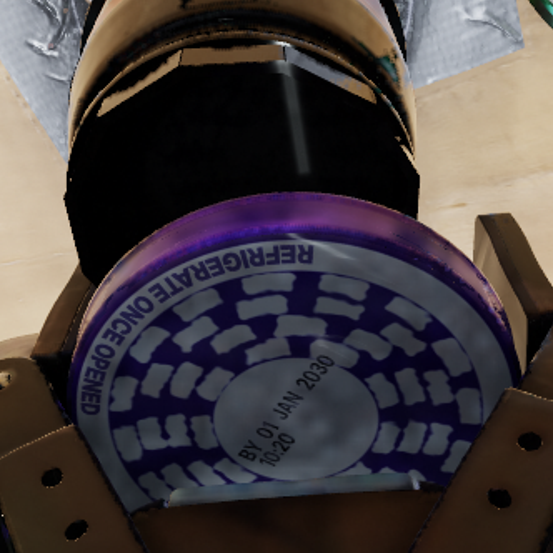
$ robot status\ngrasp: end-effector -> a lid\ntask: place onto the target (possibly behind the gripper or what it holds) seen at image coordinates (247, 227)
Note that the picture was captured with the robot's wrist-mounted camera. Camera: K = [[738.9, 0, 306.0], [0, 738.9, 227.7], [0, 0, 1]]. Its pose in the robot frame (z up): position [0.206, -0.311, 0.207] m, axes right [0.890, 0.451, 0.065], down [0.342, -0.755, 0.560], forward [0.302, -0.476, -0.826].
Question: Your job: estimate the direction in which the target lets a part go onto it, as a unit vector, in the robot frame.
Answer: [0.00, 0.00, -1.00]
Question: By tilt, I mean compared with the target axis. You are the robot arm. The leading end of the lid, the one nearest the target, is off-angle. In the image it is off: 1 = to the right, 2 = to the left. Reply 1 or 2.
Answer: 1
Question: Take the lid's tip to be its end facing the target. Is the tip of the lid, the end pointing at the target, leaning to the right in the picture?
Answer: Yes
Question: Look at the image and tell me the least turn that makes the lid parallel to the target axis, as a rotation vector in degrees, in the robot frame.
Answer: [3, 5, 0]
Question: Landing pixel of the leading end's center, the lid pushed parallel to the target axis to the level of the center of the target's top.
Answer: [289, 292]
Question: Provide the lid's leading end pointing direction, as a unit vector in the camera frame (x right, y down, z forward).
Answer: [-0.01, -0.48, 0.88]
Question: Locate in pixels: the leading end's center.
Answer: [296, 385]
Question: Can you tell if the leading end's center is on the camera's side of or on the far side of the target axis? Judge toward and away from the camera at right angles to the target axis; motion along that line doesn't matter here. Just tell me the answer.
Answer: Far side
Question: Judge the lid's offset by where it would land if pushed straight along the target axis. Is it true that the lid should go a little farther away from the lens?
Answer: No
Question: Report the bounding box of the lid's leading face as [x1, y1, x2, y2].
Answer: [78, 189, 513, 532]
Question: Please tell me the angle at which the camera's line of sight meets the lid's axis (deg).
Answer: 41°
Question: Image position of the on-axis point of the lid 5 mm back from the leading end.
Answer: [296, 407]
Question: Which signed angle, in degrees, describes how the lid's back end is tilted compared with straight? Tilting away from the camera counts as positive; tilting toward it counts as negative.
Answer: -5°
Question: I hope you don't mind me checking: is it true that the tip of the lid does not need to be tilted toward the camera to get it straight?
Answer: No
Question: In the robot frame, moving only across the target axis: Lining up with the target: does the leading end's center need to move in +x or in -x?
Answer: -x
